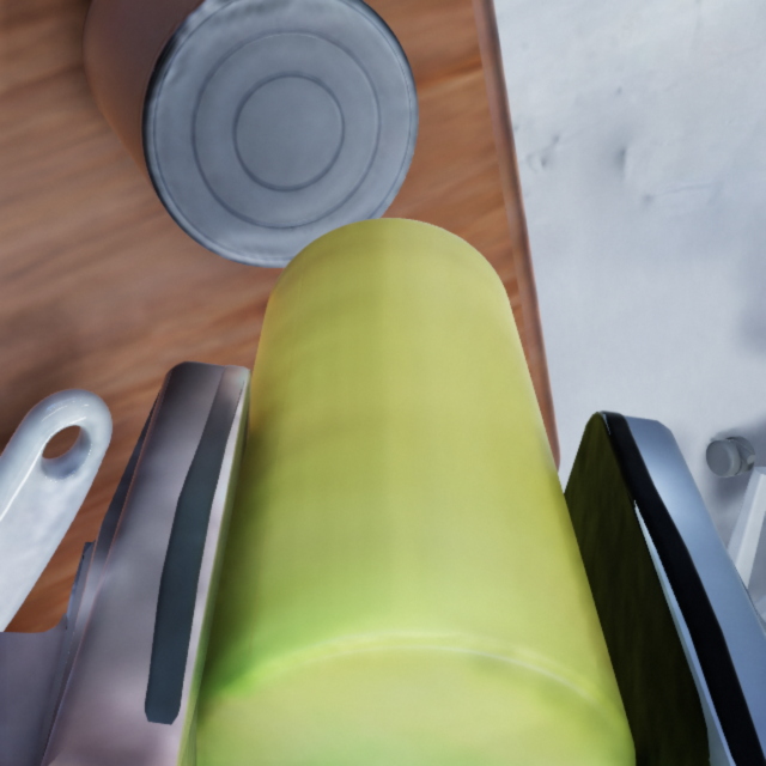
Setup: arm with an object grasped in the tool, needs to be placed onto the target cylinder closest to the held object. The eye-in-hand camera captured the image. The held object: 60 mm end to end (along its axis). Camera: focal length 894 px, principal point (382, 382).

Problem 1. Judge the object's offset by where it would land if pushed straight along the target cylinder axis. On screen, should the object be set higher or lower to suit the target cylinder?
higher

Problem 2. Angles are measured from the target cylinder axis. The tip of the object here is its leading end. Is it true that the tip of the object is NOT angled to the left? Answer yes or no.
yes

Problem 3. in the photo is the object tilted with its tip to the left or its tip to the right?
right

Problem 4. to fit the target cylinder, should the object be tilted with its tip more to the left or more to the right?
left

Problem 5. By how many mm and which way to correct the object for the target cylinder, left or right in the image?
2.0 mm right

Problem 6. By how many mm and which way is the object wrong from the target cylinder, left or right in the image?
2.0 mm left

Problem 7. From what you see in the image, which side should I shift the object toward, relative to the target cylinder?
The right
